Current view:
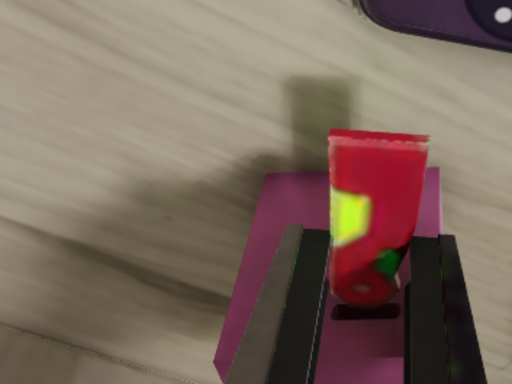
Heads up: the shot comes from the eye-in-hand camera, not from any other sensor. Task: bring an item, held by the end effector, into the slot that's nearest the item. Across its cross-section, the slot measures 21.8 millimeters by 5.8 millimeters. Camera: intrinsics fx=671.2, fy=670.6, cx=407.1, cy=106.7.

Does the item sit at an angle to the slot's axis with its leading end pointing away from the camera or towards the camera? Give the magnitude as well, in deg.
away, 6.2°
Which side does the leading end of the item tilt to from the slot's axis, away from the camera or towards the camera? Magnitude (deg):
away, 6.2°
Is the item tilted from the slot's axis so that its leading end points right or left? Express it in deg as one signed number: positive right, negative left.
-8.7
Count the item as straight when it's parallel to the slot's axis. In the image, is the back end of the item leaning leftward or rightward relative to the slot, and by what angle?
Rightward, 8.7°
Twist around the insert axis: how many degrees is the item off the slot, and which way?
2.3°, counterclockwise
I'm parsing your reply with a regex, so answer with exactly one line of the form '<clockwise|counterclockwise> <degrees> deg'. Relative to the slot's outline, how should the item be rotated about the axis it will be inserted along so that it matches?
clockwise 2.3 deg
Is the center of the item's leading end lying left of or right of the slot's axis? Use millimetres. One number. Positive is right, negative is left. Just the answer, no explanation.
-0.3
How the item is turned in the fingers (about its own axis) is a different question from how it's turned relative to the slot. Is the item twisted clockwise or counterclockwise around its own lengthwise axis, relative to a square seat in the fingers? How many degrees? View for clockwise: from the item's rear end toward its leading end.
counterclockwise, 1.9°
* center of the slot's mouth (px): (365, 311)
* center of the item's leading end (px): (362, 303)
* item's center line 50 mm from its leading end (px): (372, 196)
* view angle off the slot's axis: 35.8°
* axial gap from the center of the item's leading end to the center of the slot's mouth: 6.4 mm
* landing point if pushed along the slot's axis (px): (365, 316)
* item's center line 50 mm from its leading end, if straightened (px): (339, 185)
